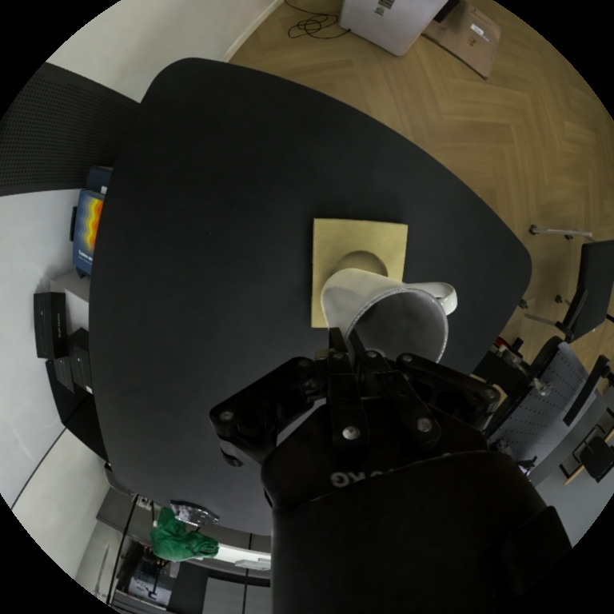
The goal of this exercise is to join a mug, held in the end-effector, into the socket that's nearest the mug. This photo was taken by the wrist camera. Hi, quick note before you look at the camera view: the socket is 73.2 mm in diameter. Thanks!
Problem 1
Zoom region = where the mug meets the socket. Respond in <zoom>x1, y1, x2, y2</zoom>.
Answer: <zoom>250, 230, 460, 440</zoom>
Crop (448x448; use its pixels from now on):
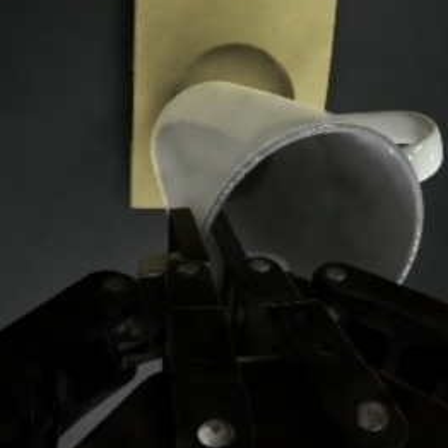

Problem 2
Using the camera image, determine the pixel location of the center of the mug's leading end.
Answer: x=213, y=143

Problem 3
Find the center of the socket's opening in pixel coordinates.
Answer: x=234, y=107

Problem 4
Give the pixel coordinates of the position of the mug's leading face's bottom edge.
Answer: x=210, y=203

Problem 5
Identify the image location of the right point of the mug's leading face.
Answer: x=272, y=142

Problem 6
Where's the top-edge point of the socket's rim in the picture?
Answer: x=237, y=43

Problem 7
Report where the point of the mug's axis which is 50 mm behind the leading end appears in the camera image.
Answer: x=243, y=174

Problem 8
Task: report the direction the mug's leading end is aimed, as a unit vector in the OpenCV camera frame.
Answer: [-0.11, -0.31, 0.95]

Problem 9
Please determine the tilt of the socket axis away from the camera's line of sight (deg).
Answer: 21 deg

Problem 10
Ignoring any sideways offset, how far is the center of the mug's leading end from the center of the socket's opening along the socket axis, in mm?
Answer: Hard to tell at this size: probably 3 to 34 mm. A closer look would settle it.

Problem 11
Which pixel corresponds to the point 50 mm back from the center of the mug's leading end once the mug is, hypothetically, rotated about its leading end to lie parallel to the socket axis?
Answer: x=232, y=182

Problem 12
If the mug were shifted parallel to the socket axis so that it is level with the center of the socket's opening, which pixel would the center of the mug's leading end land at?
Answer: x=207, y=132

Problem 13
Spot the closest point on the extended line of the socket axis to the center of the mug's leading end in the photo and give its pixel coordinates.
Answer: x=241, y=117

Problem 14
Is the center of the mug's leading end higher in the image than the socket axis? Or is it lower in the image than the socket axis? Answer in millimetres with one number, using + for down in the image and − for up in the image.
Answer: 14.9

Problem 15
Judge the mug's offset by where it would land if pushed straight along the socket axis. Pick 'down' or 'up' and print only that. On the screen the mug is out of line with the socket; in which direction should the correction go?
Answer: up

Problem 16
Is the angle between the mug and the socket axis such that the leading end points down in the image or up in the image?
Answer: Down

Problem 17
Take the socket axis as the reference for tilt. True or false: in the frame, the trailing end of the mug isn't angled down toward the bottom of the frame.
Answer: True

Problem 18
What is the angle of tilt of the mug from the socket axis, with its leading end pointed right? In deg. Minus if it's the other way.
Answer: -5
